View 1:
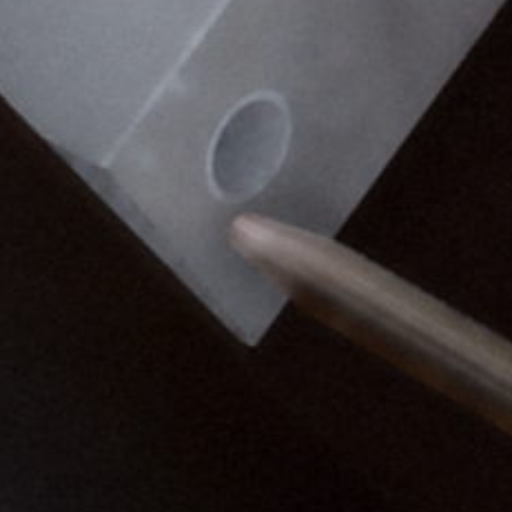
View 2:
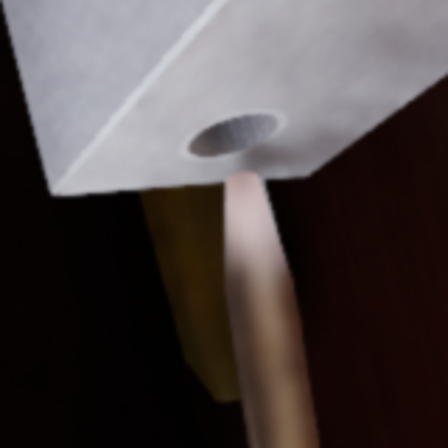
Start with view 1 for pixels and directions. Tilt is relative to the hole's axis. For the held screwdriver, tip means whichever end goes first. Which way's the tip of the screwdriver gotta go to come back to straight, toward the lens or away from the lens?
Toward
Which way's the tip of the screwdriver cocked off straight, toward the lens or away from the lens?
Away
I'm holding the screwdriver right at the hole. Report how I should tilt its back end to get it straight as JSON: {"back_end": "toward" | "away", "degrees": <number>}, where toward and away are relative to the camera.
{"back_end": "away", "degrees": 8.2}
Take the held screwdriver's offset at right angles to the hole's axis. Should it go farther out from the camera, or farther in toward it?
Farther in toward the camera, 2 mm.
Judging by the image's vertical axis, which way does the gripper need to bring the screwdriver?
Up
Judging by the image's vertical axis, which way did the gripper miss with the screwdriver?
Down
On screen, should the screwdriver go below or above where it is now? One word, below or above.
above
